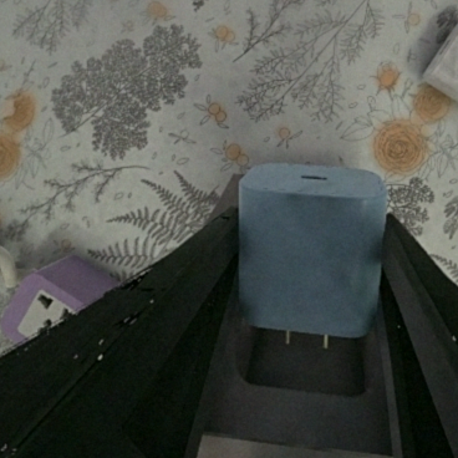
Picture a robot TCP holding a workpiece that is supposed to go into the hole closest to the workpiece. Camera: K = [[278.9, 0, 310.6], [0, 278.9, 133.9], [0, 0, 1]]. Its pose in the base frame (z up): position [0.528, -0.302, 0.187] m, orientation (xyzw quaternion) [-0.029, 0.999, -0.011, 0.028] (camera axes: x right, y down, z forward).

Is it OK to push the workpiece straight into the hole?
Not yet. Tilt the workpiece's tail end 18° nearer to the camera, pivoting on its leading end. Move the workpiece 2.8 mm further from the camera. Then push it straight in.
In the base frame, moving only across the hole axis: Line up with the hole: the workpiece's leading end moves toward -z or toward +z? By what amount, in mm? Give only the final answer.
-z, 2.4 mm
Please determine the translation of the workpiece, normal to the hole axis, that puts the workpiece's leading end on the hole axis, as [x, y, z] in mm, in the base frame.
[0.2, -1.3, -2.4]
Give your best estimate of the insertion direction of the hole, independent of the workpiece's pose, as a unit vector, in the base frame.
[0.00, 0.87, -0.48]
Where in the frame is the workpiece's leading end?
(306, 339)
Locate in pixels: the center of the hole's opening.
(306, 332)
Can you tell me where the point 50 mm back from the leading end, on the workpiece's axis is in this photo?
(313, 200)
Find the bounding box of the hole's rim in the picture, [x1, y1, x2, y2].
[233, 285, 377, 396]
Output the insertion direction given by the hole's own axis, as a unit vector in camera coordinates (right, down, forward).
[-0.03, 0.88, 0.47]
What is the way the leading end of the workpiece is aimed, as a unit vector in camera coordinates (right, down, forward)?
[-0.04, 0.98, 0.17]
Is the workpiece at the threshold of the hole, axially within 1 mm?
Yes
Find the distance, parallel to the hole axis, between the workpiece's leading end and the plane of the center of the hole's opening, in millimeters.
0.9 mm
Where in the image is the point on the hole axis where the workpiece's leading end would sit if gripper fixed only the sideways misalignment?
(306, 330)
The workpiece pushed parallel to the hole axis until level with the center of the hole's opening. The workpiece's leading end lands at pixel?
(306, 341)
